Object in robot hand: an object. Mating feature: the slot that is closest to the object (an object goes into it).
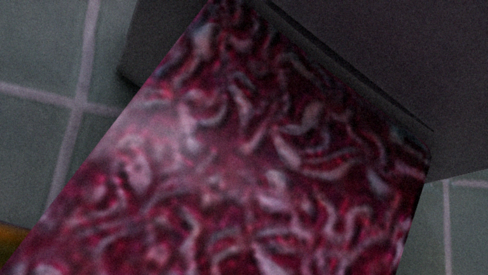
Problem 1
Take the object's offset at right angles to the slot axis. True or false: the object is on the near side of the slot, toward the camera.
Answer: False

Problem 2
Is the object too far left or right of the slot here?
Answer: right

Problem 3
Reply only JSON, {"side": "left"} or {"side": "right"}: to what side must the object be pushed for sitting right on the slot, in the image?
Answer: {"side": "left"}

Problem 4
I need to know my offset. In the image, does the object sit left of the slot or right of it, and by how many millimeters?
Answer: Right of it, 2.5 mm
